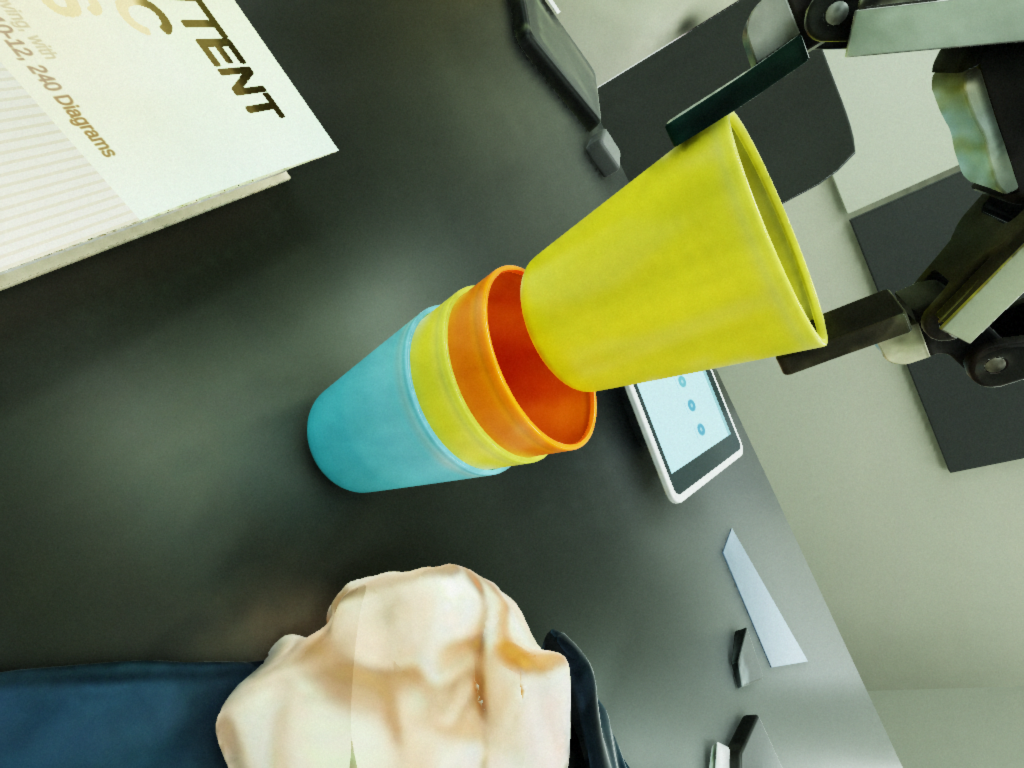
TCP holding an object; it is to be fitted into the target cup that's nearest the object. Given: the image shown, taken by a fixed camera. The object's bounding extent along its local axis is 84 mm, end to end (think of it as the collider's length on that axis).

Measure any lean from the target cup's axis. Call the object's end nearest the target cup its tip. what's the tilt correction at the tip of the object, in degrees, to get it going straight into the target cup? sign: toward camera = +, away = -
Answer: +4°
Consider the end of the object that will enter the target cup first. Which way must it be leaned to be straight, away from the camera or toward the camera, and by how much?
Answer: Toward the camera, 4°
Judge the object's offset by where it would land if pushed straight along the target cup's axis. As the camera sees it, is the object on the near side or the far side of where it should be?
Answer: the far side
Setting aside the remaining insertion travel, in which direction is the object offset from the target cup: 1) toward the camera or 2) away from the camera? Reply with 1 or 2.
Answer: 2
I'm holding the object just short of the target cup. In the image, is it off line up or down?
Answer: up
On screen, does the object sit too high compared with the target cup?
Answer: Yes
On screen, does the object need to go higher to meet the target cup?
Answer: No
